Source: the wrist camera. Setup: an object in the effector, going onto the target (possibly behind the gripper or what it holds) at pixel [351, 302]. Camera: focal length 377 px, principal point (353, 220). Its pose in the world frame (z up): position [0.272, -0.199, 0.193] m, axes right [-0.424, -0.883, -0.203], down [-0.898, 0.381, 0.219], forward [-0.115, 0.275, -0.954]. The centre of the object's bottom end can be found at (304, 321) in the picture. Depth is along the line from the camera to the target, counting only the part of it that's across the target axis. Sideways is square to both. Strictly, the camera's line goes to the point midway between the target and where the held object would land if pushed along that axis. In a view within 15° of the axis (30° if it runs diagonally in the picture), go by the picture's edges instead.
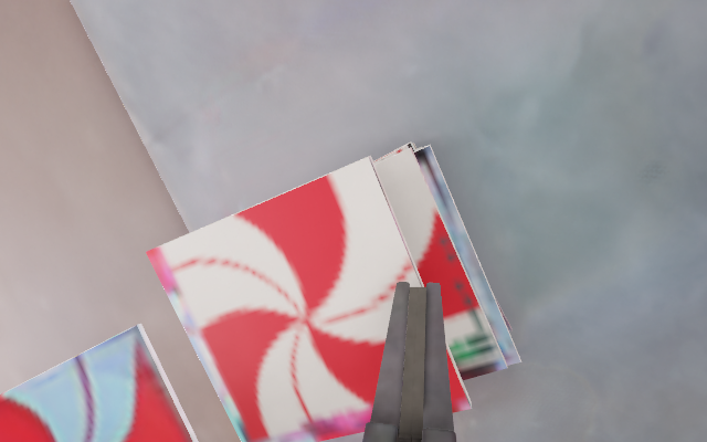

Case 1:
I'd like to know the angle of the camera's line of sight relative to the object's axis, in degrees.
33 degrees
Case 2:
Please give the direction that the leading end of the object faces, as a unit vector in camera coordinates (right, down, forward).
[0.20, -0.22, 0.96]
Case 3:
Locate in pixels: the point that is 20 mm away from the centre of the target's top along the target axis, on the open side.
(340, 324)
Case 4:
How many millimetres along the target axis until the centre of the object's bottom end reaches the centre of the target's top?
18.4 mm
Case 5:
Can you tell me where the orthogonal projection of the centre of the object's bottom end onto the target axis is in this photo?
(341, 322)
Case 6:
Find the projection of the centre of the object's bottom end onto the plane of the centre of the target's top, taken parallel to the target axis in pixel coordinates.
(317, 301)
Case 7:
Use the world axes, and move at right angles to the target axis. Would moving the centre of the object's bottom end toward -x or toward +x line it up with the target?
-x
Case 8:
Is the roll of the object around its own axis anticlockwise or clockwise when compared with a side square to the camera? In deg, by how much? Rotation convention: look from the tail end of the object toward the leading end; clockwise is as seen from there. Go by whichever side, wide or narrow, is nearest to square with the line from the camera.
Clockwise, 34 degrees
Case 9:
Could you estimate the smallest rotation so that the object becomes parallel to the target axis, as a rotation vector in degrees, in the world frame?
[0, 0, 0]
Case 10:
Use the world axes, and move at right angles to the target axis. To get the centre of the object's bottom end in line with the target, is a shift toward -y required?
Yes
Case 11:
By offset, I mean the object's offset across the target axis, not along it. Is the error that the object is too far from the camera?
Yes
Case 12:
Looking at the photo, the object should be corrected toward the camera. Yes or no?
Yes
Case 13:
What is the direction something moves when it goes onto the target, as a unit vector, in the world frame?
[0.00, 0.00, -1.00]
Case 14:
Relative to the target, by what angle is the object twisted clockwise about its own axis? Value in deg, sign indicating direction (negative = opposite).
+2
